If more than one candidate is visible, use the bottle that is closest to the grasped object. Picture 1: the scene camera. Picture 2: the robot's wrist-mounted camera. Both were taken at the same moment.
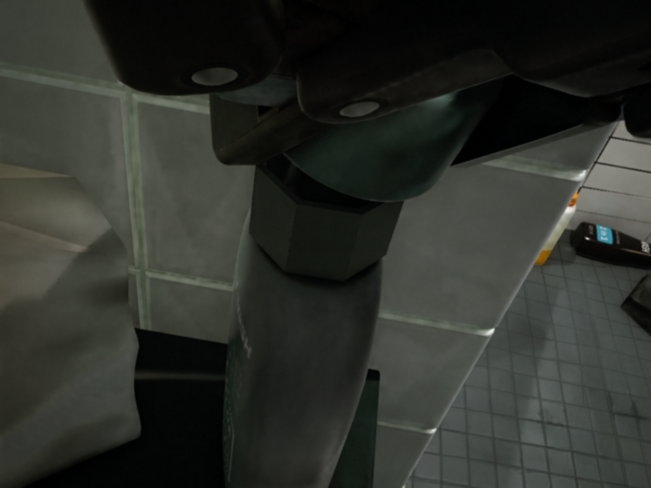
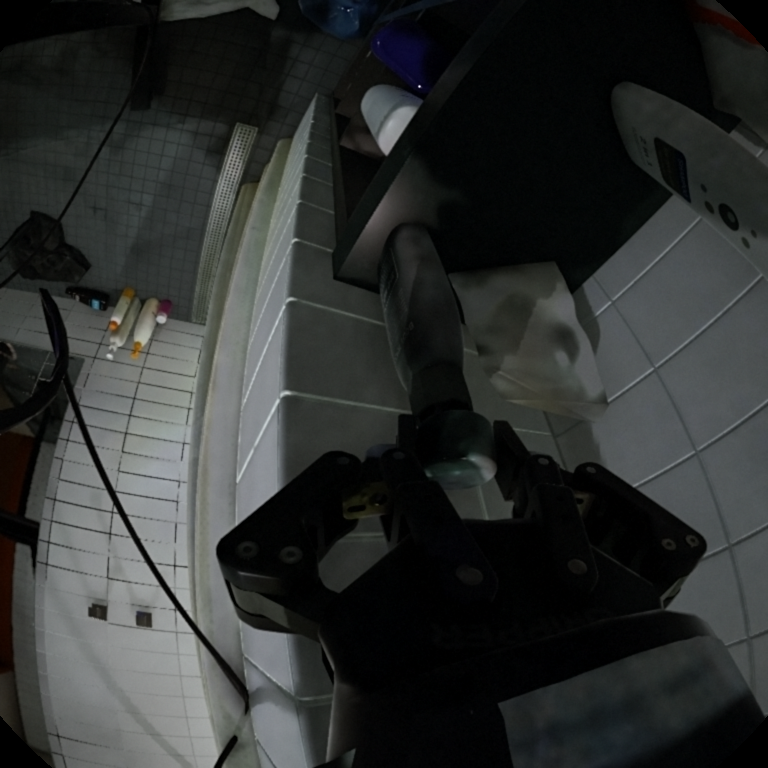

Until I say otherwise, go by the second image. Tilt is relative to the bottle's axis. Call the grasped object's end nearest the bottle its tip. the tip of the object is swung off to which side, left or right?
right
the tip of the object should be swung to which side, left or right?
left
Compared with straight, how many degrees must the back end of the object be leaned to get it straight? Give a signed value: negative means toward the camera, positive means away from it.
+7.4°
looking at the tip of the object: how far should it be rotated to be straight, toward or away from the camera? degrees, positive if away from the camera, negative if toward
-7.4°
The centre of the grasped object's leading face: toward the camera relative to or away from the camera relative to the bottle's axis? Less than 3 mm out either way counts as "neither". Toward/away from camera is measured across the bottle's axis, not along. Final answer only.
toward
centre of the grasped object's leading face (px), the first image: [350, 130]
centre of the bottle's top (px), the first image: [333, 156]
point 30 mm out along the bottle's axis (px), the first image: [362, 18]
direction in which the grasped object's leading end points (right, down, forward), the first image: [-0.35, 0.63, 0.70]
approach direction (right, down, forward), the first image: [-0.15, 0.66, 0.74]
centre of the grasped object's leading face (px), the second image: [454, 430]
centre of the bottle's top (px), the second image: [444, 415]
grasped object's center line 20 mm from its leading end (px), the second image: [456, 469]
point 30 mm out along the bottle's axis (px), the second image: [459, 472]
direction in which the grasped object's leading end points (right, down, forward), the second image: [0.05, -0.78, 0.62]
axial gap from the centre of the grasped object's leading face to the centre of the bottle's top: 11 mm
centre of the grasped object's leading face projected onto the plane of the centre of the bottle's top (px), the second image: [448, 409]
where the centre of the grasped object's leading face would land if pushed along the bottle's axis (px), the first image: [340, 176]
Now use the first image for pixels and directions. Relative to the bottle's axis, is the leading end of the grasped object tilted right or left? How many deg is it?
left, 11.7°
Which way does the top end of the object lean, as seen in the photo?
Right
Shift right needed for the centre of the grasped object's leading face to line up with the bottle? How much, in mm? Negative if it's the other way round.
-2
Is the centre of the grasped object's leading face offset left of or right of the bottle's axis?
right
